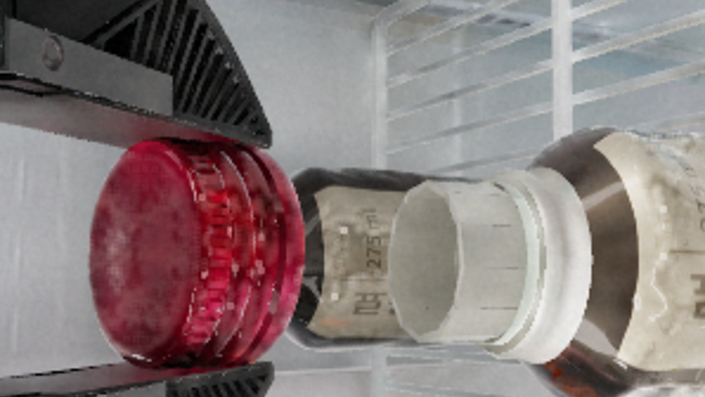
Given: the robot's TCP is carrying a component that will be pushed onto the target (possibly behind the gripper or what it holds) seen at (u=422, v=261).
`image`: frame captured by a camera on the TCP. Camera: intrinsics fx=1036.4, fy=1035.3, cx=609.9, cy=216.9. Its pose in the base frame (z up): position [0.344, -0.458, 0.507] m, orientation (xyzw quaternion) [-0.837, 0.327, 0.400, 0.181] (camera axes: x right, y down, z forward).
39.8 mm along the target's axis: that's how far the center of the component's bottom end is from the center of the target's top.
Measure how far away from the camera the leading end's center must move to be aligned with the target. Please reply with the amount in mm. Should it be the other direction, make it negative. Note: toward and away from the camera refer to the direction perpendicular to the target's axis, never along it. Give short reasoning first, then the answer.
Leading end at [244, 255], target at [422, 261]
Gap along the axis ≈ 39.8 mm
Pushed straight on, it lands at [446, 258]
Its miss has a component of 23.5 px toward the camera
Scale that way ≈ 2.4 px/mm
Offset = 23.5 / 2.4 = 9.8 mm
=> 9.8
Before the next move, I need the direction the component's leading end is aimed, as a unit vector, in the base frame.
[-0.18, 0.16, -0.97]
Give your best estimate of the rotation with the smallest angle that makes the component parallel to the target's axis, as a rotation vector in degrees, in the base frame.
[-9, -11, 0]
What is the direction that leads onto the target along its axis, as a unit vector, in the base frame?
[0.00, 0.00, -1.00]
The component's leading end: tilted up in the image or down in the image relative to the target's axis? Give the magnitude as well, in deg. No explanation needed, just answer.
0°
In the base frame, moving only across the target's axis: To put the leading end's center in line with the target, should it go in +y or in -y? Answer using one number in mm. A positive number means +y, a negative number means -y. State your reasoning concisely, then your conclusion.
Move down in the image ≈ 0.6 mm, along [-0.68, -0.74, 0.00]
Move away from the camera ≈ 9.8 mm, along [-0.74, 0.68, 0.00]
y: 0.6 × -0.74 + 9.8 × 0.68 = 6.2 mm
=> 6.2
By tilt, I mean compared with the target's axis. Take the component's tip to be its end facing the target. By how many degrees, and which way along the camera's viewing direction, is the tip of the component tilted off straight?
14° away from the camera
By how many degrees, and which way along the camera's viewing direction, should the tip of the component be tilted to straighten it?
14° toward the camera
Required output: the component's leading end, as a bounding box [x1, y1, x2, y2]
[185, 146, 310, 364]
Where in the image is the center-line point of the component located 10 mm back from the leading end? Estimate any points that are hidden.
[190, 253]
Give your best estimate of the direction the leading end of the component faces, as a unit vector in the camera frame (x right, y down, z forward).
[0.61, 0.05, 0.79]
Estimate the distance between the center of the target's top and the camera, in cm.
21.6 cm
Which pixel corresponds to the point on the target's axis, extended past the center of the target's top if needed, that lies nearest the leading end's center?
[225, 258]
